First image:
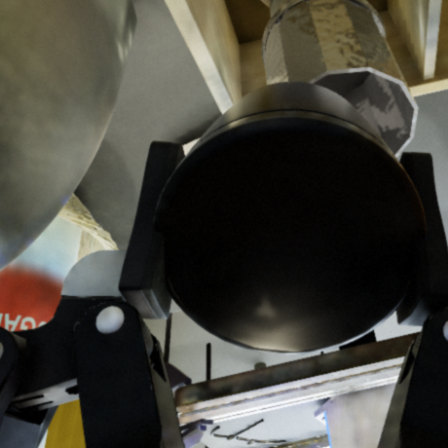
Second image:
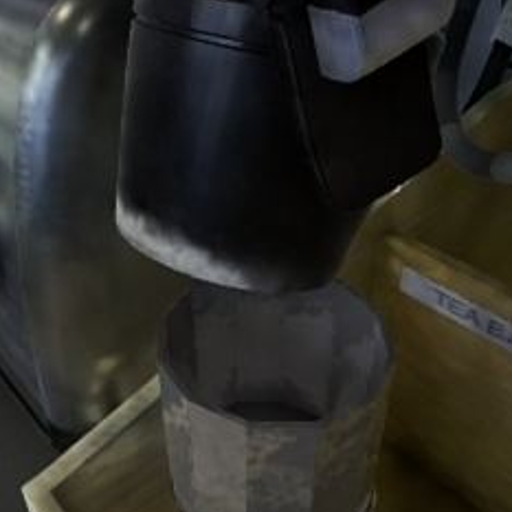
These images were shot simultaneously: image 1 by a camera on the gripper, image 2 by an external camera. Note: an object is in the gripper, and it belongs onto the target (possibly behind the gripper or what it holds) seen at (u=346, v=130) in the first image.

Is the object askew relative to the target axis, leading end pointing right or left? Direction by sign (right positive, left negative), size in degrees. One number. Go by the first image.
1
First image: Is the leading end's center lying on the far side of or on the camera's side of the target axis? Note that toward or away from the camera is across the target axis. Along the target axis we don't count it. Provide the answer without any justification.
Camera's side
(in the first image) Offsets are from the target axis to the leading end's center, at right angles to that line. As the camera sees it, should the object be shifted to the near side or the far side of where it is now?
the far side
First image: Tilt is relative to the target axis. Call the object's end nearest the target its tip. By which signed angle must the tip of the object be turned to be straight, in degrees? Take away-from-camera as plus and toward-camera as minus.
-23°
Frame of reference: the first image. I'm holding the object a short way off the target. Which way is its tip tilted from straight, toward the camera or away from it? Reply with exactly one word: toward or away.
away
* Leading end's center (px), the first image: [293, 160]
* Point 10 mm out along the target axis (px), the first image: [351, 150]
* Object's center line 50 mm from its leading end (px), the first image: [293, 246]
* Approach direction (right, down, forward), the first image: [-0.15, -0.68, 0.72]
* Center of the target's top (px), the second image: [270, 334]
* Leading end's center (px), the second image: [224, 242]
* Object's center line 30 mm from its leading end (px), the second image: [260, 111]
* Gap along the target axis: 12.5 mm
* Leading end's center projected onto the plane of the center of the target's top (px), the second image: [225, 285]
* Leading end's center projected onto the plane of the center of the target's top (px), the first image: [289, 134]
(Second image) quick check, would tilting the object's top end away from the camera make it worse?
yes
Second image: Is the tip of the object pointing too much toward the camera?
Yes
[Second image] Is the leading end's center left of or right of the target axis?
Left
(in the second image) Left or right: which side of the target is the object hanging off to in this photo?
left
